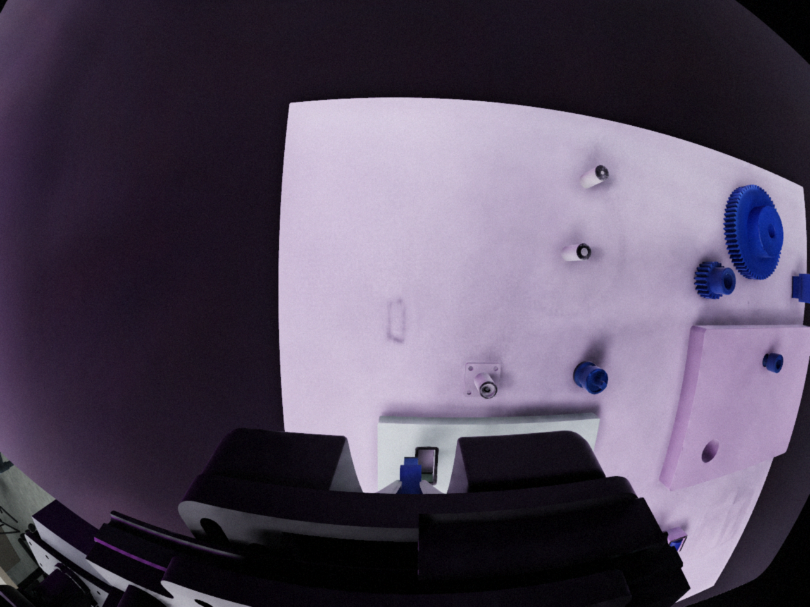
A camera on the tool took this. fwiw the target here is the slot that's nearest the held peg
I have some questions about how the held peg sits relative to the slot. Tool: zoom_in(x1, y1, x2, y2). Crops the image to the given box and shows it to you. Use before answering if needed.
zoom_in(360, 400, 460, 500)
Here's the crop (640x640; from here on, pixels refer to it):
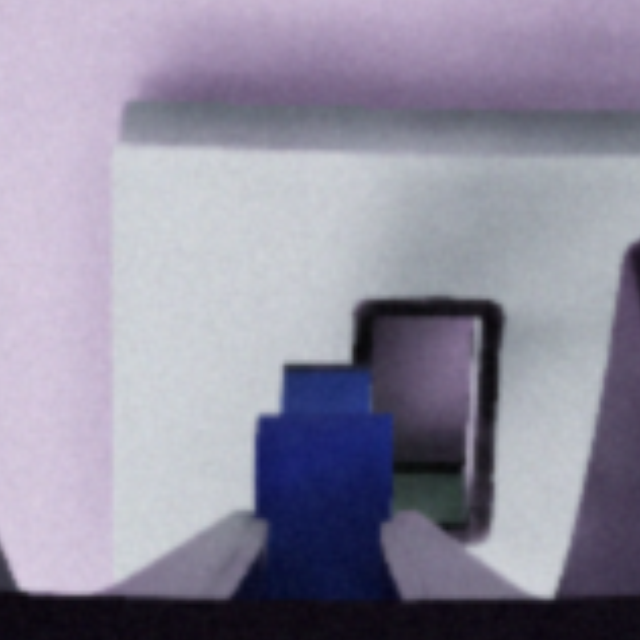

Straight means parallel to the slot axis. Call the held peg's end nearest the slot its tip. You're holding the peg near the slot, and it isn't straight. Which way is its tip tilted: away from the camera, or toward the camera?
toward

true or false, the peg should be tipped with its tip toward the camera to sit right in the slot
false

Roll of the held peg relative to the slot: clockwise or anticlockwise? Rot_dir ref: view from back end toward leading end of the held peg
Anticlockwise

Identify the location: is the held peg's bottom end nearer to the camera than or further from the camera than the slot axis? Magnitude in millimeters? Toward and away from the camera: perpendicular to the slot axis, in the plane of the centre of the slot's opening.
Nearer, 2.8 mm

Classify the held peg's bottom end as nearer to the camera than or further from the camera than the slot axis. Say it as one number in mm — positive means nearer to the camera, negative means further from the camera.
2.8
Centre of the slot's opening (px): (422, 425)
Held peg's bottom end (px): (328, 461)
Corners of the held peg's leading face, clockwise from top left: (283, 362), (372, 362), (372, 554), (287, 554)
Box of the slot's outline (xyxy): [363, 315, 483, 529]
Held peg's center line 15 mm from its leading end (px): (324, 583)
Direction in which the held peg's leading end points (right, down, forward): [0.03, -0.16, 0.99]
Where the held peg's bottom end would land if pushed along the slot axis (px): (329, 398)
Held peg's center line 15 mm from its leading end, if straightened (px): (327, 572)
